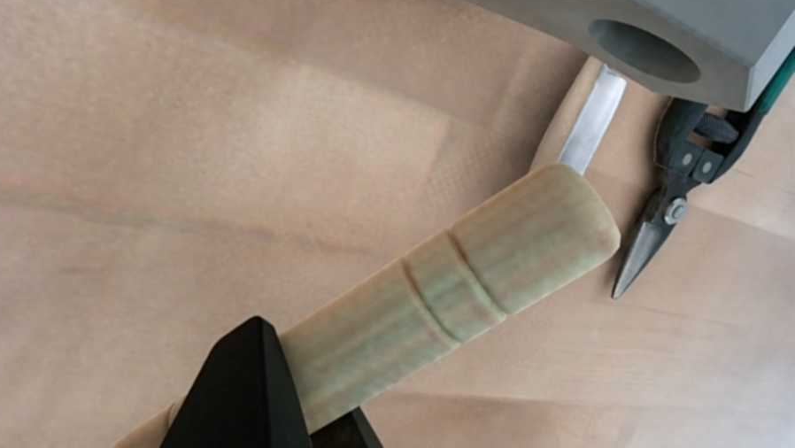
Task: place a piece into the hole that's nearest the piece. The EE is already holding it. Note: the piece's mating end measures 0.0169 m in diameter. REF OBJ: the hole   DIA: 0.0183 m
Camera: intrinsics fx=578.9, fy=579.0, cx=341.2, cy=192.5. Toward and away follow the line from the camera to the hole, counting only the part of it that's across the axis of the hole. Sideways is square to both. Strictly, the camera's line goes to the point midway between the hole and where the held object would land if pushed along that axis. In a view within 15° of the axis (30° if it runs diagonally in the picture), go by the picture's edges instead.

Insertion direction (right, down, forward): [0.52, -0.84, -0.13]
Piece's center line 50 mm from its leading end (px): (331, 360)
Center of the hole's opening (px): (641, 52)
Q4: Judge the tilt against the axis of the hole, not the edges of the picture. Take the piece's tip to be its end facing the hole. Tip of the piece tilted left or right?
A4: Right
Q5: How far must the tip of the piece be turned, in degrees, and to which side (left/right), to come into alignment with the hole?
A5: 24 degrees, left
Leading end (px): (596, 197)
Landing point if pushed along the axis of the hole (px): (689, 62)
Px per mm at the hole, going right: 6.7
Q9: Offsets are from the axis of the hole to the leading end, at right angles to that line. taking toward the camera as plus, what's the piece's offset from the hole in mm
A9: +5.0 mm
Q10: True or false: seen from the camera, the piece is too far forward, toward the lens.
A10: True
